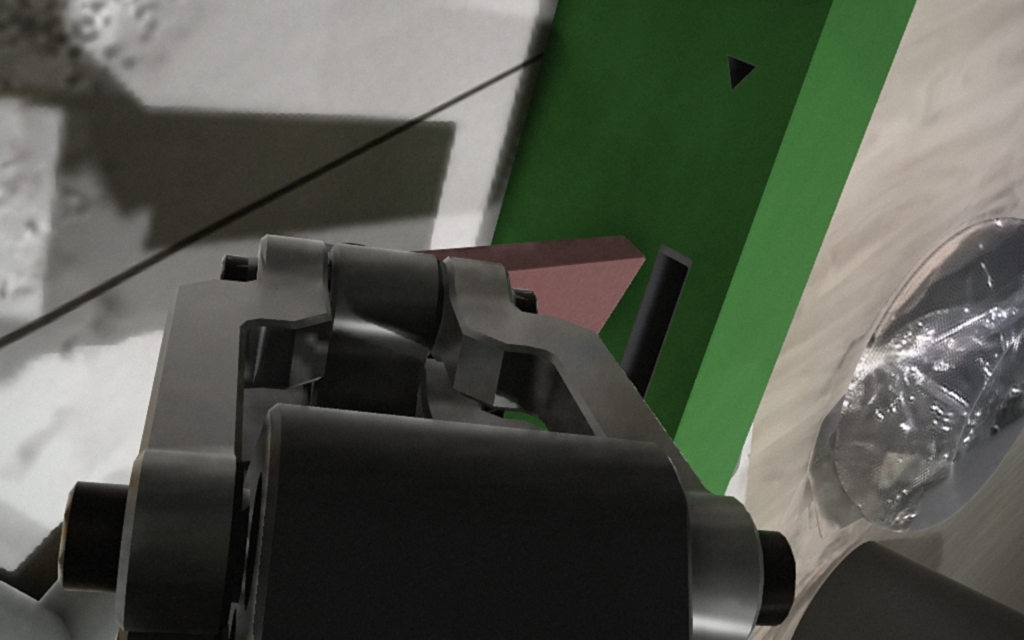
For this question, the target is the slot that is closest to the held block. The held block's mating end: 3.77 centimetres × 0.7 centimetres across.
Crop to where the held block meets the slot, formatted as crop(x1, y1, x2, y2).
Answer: crop(410, 130, 800, 520)
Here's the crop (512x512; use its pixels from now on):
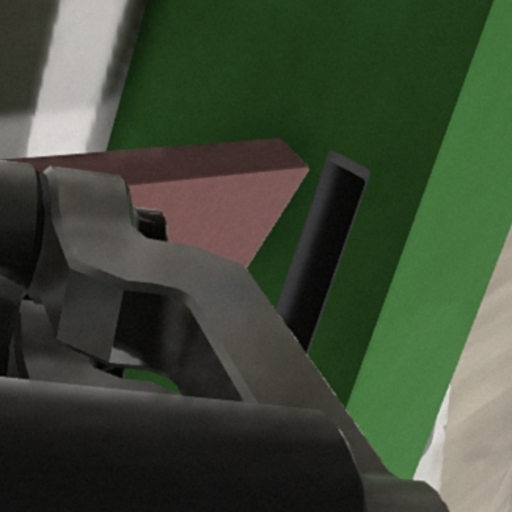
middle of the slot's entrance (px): (309, 280)
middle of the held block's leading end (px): (239, 243)
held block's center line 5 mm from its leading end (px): (218, 247)
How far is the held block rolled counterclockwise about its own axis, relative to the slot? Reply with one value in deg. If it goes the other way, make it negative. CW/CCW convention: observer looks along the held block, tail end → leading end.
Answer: -15.3
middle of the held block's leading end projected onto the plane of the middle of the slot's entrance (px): (301, 232)
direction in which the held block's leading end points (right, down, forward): [0.66, -0.12, 0.74]
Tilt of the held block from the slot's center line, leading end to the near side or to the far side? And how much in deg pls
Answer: 0.2° to the far side
